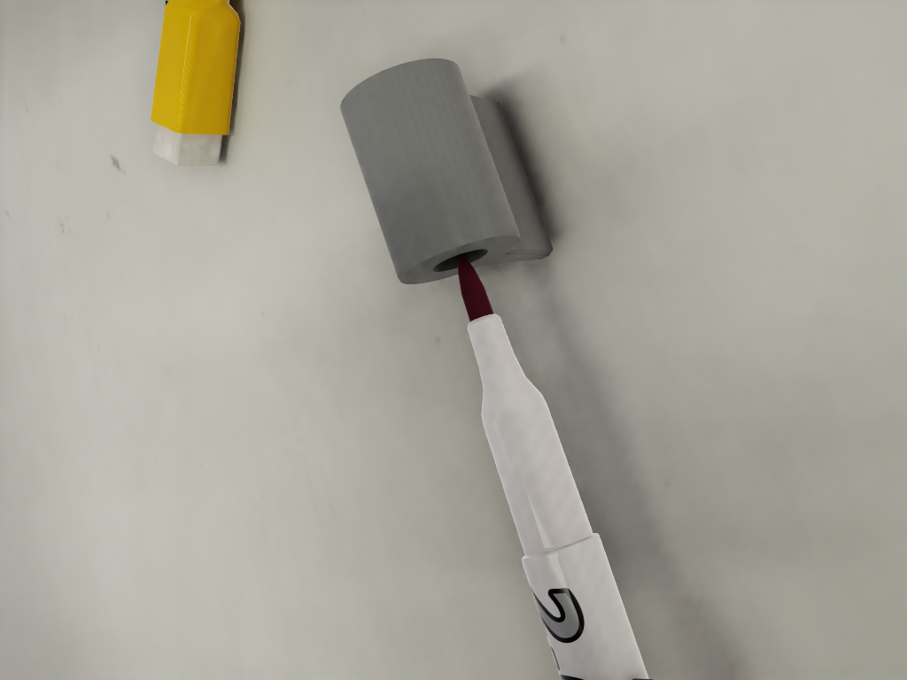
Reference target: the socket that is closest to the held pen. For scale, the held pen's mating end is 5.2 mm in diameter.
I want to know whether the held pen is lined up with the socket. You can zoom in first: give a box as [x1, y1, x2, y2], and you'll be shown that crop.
[310, 180, 620, 490]
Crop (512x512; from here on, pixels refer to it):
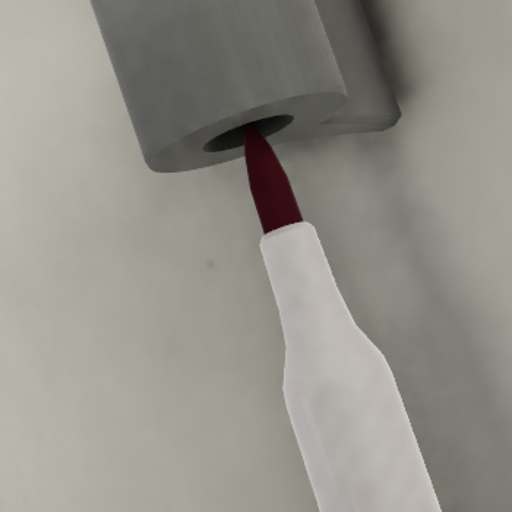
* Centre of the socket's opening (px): (248, 133)
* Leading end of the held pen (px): (249, 125)
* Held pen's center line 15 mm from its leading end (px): (308, 299)
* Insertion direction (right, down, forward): [-0.32, -0.94, 0.13]
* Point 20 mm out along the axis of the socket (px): (327, 357)
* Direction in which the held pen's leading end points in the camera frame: [-0.31, -0.94, 0.14]

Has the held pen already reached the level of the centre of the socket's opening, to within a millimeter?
Yes
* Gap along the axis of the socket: 0.5 mm
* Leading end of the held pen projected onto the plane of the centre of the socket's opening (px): (247, 119)
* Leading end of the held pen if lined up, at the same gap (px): (250, 139)

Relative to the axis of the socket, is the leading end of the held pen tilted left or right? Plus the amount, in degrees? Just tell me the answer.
1° right

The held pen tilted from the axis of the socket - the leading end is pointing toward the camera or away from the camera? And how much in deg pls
0°

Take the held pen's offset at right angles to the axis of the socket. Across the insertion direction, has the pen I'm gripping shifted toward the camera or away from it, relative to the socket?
It has shifted toward the camera.

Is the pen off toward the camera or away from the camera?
toward the camera
